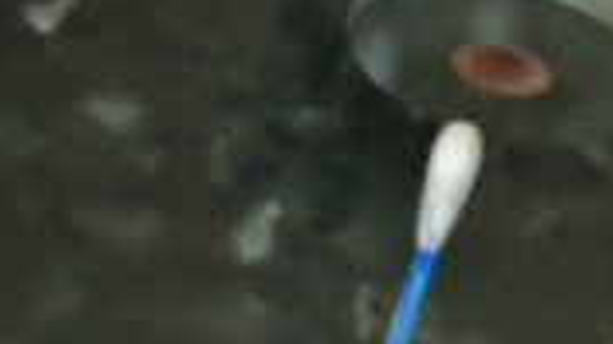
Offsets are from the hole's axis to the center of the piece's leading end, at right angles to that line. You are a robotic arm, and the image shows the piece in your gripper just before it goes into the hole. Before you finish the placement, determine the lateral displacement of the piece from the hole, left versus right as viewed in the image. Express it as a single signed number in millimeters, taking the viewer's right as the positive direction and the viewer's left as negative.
-2.5 mm

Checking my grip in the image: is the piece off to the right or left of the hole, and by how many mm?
Left, 2.5 mm

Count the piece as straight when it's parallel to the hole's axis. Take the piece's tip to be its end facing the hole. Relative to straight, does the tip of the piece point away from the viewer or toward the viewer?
toward

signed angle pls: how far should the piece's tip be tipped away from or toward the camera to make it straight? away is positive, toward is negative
+9°

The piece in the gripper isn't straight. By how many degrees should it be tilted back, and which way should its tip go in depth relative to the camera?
9°, tip away from the camera

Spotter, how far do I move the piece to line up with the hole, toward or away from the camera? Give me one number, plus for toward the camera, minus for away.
+4.3 mm

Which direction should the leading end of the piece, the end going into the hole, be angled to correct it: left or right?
left

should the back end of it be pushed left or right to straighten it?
right

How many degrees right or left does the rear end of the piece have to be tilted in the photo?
3° right.
